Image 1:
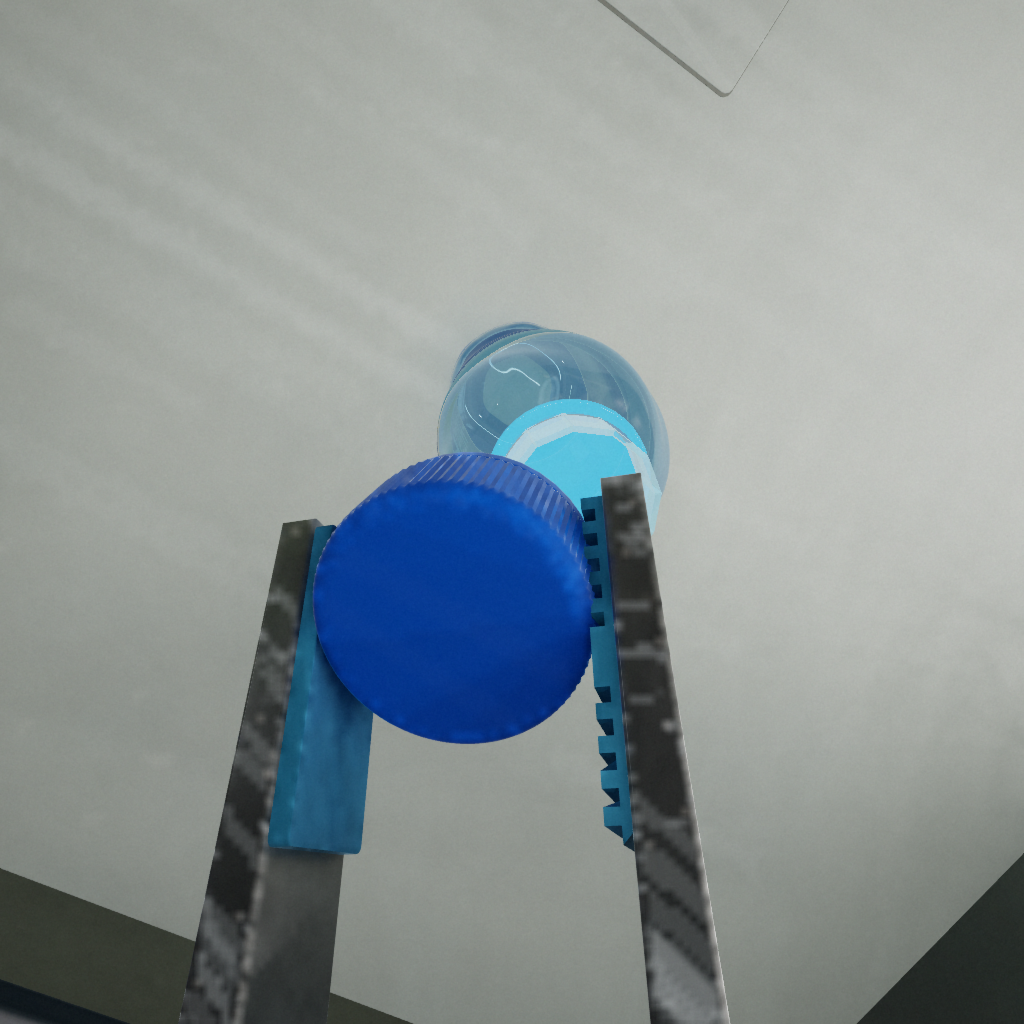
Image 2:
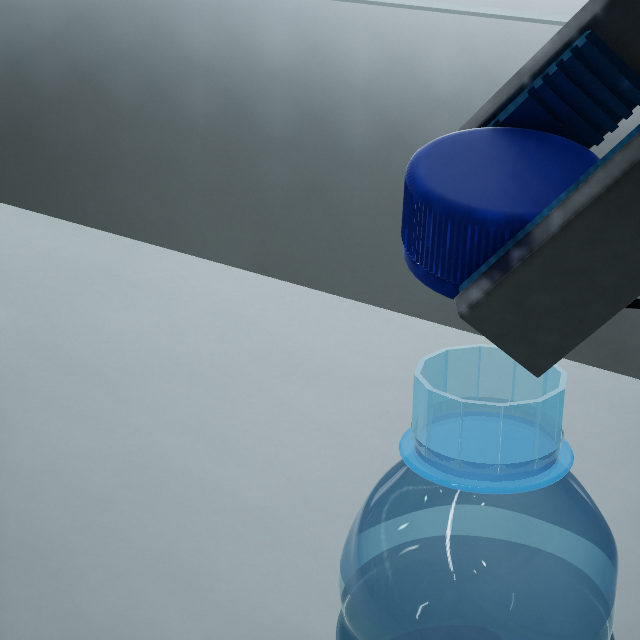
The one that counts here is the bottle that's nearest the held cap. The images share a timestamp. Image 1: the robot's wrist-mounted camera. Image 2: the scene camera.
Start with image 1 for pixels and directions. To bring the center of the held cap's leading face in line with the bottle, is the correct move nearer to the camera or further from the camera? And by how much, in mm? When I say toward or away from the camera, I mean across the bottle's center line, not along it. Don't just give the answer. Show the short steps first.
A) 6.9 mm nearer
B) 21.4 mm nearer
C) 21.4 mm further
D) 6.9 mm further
Image 1: leading end at (476, 568), bottle at (581, 505)
Image 2: leading end at (501, 257), bottle at (490, 373)
Let g be the gap along the axis, d the offset away from image 1's camera, and s the offset to the right in image 1
s ≈ -22.7 mm
In image 1 it looks 0.7 mm out along the axis: 0.33 g + 0.92 d + 0.22 s = 0.7
In image 2 it looks 24.0 mm out along the axis: 0.92 g + 0.13 d + 0.38 s = 24.0
Solving: g = 36.4 mm, d = -6.9 mm
Final answer: D
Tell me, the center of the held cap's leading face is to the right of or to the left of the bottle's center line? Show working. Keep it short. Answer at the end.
Leading end at (476, 568), bottle at (581, 505)
Gap along the axis ≈ 36.4 mm
Pushed straight on, it lands at (474, 506)
Its miss has a component of 102.8 px to the left
Scale that way ≈ 4.53 px/mm
Offset = 102.8 / 4.53 = 22.7 mm
Final answer: Left
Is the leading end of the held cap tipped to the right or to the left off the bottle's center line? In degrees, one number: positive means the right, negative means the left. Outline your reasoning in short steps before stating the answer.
Leading end at (476, 568)
20 mm back along its center line: (447, 624)
If it were straight, that would be at (478, 622)
The difference has a component of 30.5 px to the left
At about 7.15 px/mm, that's 30.5 / 7.15 = 4.3 mm
Its rear end leans asin(4.3 / 20) = 12° that way, so its leading end points to the right
Final answer: 12
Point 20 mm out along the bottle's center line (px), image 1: (598, 534)
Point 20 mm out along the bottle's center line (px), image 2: (495, 292)
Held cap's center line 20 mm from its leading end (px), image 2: (509, 170)
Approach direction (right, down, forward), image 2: [-0.01, 0.93, 0.36]
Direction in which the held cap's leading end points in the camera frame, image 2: [0.00, 0.83, 0.56]
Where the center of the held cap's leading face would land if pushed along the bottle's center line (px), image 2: (491, 416)
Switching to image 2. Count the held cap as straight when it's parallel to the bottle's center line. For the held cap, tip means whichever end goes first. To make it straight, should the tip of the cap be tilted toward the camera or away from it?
The tip should be tilted 13° toward the camera.
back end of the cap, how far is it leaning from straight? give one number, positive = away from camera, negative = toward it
-13°
